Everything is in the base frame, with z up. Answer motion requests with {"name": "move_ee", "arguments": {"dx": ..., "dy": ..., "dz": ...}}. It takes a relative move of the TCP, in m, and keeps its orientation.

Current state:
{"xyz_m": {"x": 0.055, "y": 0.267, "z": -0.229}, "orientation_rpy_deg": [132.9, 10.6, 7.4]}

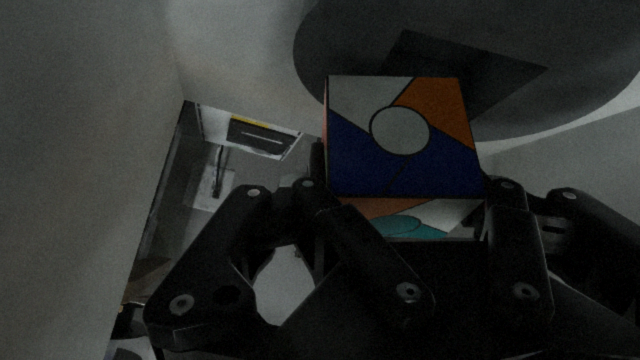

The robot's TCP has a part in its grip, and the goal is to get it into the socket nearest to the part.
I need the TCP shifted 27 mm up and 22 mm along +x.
{"name": "move_ee", "arguments": {"dx": 0.022, "dy": 0.000, "dz": 0.027}}
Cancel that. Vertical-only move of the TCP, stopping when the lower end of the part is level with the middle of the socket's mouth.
{"name": "move_ee", "arguments": {"dx": 0.000, "dy": 0.000, "dz": -0.012}}
